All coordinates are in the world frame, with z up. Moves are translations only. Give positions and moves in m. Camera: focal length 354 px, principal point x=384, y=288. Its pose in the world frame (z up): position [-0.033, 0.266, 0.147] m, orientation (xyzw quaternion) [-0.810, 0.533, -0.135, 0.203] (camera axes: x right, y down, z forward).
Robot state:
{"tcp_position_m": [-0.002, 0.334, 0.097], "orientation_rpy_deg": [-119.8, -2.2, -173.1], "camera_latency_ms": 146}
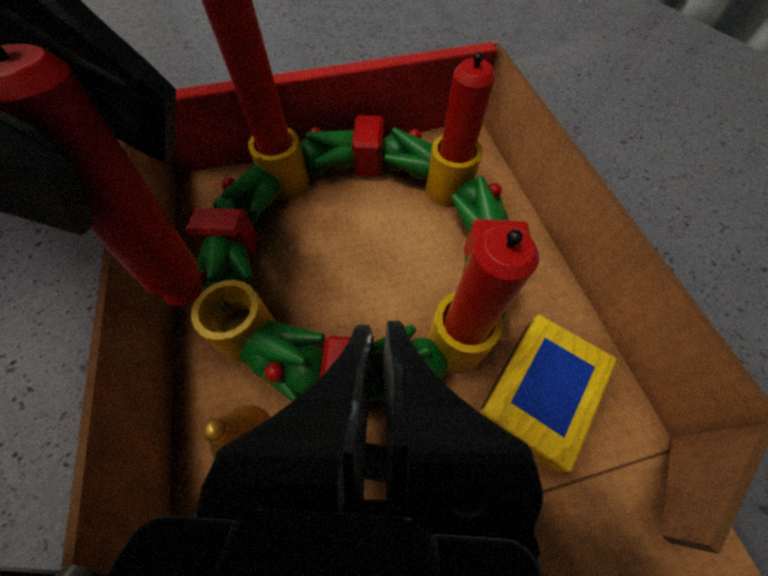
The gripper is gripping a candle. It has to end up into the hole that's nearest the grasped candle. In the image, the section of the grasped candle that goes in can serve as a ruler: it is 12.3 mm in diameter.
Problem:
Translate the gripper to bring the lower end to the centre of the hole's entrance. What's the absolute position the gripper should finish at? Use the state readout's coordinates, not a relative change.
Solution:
[0.001, 0.326, 0.084]
